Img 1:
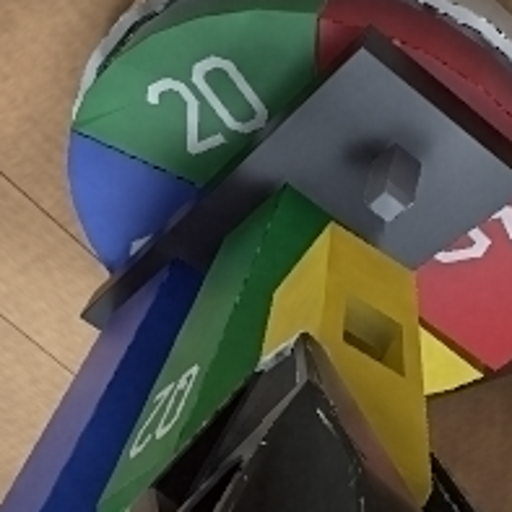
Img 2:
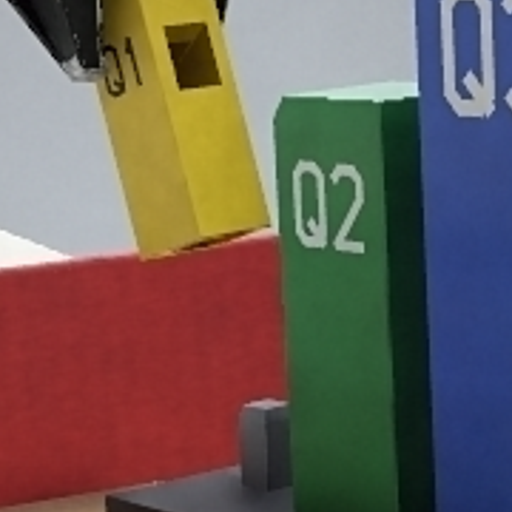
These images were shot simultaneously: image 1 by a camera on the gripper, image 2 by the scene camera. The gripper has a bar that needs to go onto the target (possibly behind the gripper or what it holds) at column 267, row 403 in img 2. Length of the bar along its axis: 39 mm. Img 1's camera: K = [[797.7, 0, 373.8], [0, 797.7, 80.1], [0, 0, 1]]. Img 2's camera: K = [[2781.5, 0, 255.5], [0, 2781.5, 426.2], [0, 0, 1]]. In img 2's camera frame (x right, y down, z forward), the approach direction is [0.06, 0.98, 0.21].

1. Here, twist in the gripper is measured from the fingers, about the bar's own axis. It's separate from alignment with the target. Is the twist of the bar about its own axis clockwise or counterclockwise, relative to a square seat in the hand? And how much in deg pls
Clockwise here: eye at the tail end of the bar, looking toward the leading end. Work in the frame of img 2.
counterclockwise, 14 deg

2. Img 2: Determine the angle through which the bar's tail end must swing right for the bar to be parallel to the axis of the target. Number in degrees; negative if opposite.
11

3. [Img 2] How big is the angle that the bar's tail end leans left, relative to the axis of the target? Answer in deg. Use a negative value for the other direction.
11

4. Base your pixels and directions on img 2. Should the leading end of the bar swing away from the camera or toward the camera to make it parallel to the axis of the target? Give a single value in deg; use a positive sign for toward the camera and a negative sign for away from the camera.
-13

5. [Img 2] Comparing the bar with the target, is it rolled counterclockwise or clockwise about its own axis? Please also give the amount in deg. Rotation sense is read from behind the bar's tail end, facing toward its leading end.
counterclockwise, 5 deg

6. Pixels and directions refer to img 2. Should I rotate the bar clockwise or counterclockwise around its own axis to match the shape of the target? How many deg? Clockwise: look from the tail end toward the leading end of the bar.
clockwise, 5 deg

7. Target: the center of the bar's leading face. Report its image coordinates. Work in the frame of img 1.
(344, 283)

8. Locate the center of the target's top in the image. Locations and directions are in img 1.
(386, 207)

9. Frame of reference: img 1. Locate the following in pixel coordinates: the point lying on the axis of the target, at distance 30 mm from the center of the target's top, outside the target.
(349, 356)

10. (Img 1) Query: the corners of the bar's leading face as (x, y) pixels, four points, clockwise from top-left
(331, 219), (416, 273), (356, 342), (273, 292)

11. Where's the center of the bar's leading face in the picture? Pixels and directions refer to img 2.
(206, 243)

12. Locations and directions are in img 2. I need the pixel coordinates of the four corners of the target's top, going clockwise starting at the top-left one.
(239, 404), (270, 397), (295, 402), (263, 409)

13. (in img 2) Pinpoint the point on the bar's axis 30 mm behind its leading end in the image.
(154, 40)

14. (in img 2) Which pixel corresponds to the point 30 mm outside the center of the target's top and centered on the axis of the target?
(255, 197)

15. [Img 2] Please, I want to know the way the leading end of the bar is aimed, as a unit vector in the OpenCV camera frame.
[0.25, 0.97, -0.01]

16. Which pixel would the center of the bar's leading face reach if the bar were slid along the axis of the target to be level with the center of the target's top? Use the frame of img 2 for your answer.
(216, 406)

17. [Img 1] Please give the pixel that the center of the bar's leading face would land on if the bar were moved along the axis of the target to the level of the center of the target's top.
(375, 173)

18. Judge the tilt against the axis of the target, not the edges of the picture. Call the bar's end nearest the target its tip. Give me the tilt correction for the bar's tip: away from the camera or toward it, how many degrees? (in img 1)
Toward the camera, 15°

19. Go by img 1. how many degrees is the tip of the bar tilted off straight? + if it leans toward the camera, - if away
-15°

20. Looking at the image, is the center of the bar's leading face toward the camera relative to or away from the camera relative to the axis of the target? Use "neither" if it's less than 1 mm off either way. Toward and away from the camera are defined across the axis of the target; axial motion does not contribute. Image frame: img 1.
toward

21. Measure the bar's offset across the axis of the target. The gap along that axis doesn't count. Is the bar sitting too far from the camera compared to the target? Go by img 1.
No
